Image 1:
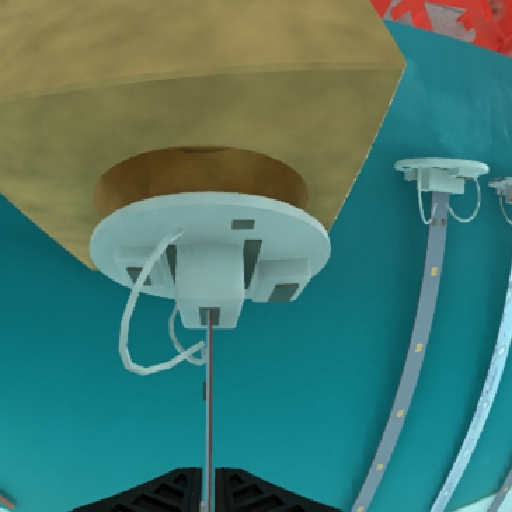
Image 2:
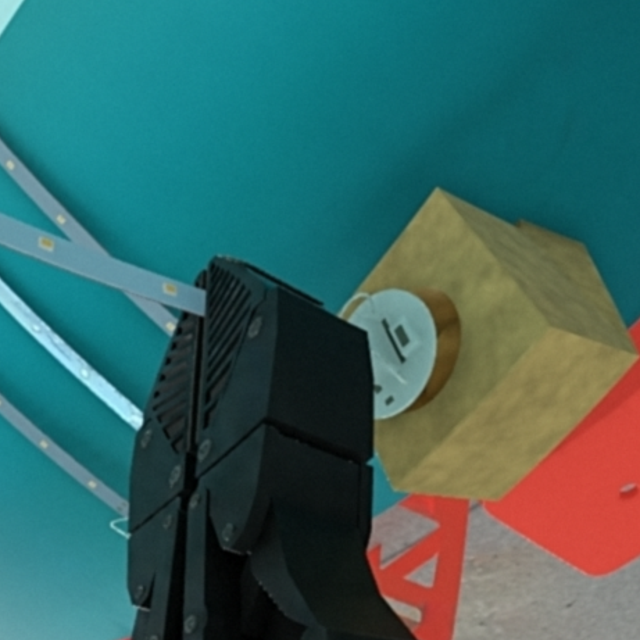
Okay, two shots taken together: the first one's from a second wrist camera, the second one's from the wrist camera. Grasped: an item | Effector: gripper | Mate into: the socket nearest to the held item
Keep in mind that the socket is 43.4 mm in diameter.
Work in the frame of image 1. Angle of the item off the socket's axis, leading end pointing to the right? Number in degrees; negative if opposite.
1

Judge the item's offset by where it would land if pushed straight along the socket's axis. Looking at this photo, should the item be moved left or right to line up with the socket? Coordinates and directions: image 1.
It should be moved left.

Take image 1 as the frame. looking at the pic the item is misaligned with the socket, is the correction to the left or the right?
to the left

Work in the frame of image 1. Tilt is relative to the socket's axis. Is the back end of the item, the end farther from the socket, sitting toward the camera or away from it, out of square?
Toward the camera

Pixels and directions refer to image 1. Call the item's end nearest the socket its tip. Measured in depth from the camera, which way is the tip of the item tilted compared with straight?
Away from the camera

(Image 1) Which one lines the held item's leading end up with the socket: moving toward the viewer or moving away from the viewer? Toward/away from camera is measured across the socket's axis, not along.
away

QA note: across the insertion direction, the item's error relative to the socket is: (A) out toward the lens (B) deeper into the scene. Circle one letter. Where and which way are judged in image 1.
A
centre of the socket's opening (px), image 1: [200, 209]
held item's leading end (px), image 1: [209, 256]
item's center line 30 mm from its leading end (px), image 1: [208, 429]
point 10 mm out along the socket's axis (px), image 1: [201, 256]
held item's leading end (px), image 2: [385, 354]
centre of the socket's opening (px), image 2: [411, 349]
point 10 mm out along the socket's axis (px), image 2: [388, 342]
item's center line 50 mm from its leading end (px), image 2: [257, 319]
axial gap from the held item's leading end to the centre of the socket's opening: 11.4 mm
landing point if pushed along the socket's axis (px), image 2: [411, 361]
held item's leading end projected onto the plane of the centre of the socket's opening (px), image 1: [208, 199]

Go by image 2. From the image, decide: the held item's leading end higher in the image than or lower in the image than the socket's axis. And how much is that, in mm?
lower, 3.8 mm

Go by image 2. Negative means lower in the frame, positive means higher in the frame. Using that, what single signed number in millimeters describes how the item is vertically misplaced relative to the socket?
-3.8 mm
